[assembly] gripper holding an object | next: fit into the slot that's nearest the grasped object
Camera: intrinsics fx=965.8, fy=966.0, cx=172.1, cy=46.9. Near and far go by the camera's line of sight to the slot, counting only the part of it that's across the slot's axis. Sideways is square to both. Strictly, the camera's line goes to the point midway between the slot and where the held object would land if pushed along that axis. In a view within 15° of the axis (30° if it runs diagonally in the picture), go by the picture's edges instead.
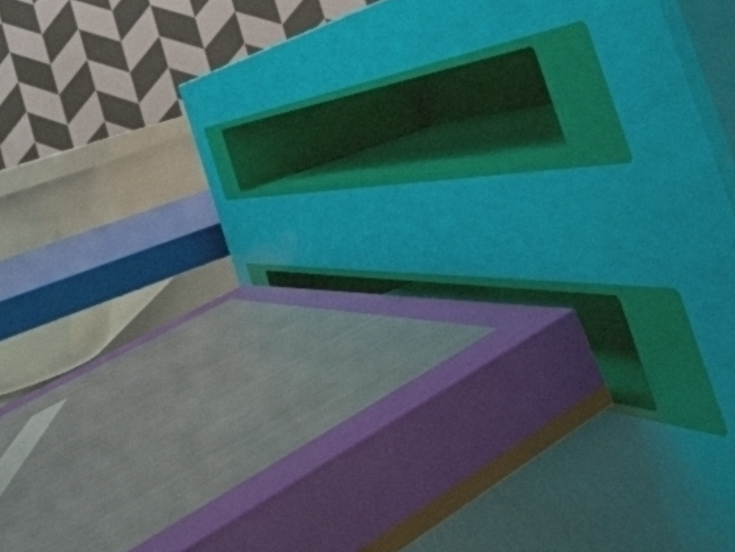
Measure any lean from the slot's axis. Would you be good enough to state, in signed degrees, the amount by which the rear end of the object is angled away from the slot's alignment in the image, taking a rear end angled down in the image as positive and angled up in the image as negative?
+5°

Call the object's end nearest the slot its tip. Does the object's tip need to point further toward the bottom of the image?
Yes

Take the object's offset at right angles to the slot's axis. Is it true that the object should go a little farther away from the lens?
No
